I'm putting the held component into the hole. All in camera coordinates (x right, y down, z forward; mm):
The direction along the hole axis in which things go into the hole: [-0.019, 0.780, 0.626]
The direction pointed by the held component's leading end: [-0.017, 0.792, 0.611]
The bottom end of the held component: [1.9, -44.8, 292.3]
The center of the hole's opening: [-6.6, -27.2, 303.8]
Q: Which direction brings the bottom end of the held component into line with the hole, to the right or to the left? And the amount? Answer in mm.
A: Left, 8 mm
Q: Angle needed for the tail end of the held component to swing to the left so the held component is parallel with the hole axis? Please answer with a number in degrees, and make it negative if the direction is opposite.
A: 0
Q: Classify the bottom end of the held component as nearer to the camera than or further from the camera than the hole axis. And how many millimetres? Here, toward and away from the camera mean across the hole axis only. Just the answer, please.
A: Further, 2 mm
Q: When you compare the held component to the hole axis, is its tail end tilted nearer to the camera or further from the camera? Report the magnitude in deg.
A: Further, 1°
